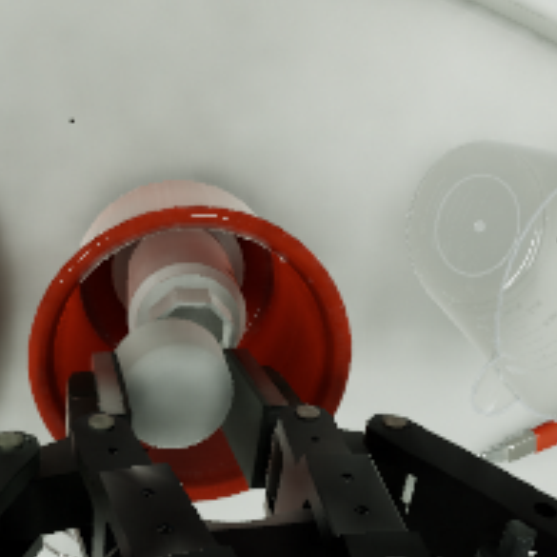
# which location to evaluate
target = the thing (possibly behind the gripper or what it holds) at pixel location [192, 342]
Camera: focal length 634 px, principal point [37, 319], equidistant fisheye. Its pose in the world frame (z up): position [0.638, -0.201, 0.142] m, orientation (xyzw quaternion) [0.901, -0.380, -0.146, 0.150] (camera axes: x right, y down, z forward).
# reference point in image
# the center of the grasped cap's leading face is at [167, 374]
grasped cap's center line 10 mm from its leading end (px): [174, 391]
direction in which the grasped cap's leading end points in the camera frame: [0.01, -0.37, 0.93]
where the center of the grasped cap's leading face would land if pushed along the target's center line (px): [165, 351]
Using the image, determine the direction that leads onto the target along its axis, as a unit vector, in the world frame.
[0.00, 0.00, -1.00]
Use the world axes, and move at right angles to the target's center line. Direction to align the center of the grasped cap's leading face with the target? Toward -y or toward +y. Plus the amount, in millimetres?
3.3 mm -y
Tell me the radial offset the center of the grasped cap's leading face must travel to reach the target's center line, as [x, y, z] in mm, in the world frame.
[7.6, -3.3, 0.0]
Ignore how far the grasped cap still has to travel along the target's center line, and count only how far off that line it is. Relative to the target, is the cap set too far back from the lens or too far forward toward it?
Too far back from the lens, 1.7 mm.
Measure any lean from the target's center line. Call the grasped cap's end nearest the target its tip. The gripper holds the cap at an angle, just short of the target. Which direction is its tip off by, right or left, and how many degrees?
Left, 8 degrees
